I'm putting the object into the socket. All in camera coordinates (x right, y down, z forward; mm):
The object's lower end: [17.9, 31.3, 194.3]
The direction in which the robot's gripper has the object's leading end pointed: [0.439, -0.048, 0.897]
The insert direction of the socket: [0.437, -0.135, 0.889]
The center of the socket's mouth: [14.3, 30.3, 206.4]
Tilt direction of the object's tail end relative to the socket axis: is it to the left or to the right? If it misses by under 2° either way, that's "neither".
neither
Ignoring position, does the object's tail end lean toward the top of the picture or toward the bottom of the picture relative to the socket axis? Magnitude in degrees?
5° up
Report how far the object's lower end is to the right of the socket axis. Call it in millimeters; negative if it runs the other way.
+8.5
